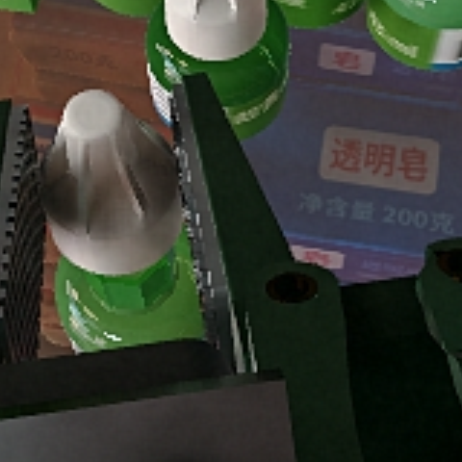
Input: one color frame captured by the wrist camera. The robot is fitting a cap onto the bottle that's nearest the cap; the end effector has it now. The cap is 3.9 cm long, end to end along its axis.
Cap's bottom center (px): (116, 211)
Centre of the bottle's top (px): (124, 241)
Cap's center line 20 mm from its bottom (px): (105, 165)
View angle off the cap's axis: 25 deg
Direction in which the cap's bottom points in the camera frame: [0.05, 0.47, 0.88]
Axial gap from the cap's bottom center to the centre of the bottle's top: 26.9 mm
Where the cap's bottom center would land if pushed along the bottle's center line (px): (130, 261)
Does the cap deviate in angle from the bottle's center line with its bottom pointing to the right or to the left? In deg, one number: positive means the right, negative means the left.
0
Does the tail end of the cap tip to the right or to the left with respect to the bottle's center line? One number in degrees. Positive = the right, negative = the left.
0
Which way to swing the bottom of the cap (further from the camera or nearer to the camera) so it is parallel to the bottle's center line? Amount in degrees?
1 deg nearer
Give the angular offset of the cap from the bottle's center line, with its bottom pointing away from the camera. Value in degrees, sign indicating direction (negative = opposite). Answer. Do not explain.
1
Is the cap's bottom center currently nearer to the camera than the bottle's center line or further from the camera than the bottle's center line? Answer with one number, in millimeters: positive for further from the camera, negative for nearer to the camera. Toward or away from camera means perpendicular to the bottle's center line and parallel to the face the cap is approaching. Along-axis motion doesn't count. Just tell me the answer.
-5.1
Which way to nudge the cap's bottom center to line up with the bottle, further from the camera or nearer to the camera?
Further
